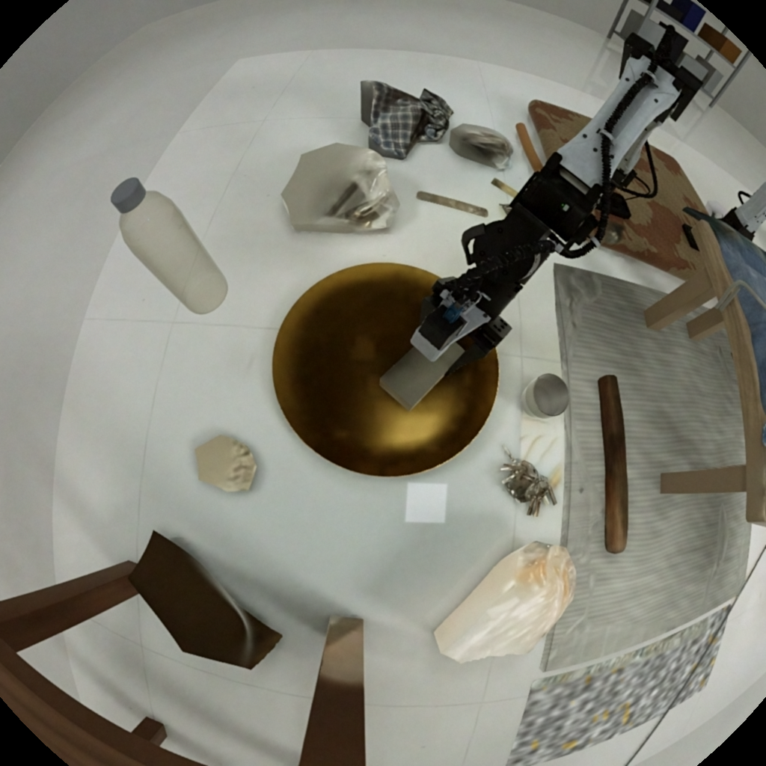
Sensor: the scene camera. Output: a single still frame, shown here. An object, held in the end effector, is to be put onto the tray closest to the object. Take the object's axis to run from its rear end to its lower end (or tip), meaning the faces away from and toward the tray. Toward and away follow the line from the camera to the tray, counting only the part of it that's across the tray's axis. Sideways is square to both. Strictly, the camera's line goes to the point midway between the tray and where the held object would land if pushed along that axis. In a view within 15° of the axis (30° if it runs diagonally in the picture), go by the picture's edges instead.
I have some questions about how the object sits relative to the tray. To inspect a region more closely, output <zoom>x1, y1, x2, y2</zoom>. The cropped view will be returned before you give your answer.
<zoom>340, 320, 480, 460</zoom>
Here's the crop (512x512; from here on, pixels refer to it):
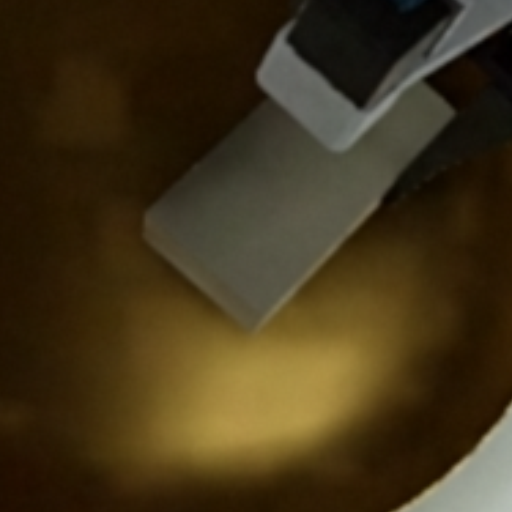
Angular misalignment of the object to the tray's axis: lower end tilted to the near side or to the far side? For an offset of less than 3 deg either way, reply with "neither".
neither
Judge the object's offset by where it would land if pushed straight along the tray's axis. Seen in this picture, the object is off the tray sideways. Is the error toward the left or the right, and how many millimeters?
Toward the right, 16 mm
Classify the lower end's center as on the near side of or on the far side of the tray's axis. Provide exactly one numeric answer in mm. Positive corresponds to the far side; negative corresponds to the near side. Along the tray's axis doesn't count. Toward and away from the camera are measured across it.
-2
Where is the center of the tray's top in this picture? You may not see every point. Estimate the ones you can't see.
(258, 169)
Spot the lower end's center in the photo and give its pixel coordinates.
(296, 189)
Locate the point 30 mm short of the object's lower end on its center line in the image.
(309, 163)
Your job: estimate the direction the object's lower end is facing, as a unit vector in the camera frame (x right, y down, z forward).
[-0.04, 0.27, 0.96]
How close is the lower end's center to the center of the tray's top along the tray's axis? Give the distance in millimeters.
Unclear at this size: roughly 0 to 29 mm. A closer look would settle it.
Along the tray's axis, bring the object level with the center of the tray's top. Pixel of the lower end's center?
(295, 190)
